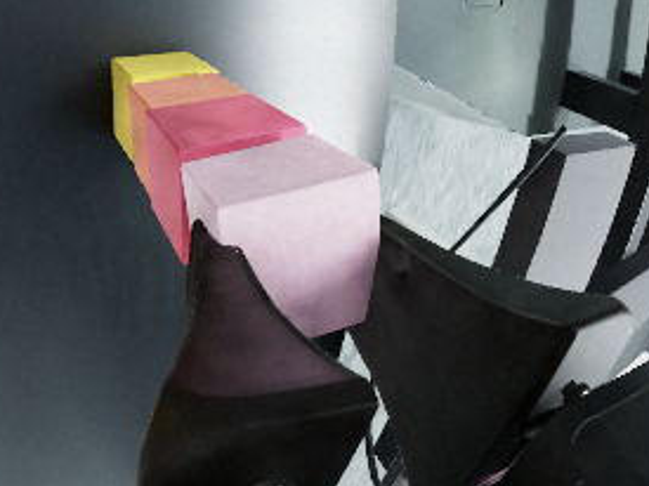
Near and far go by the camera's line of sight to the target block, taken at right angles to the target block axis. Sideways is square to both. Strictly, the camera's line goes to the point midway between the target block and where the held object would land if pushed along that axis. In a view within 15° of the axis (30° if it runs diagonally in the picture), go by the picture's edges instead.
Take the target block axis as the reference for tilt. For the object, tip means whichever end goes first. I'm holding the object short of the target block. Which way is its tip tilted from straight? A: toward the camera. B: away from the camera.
B
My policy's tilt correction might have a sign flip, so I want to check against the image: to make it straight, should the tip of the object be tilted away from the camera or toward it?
The tip should be tilted toward the camera.
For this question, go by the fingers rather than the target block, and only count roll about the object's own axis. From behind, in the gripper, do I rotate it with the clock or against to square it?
with
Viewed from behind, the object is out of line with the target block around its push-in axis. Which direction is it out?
Counterclockwise
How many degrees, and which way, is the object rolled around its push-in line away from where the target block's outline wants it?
5° counterclockwise.
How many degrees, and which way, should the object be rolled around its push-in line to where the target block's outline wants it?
5° clockwise.
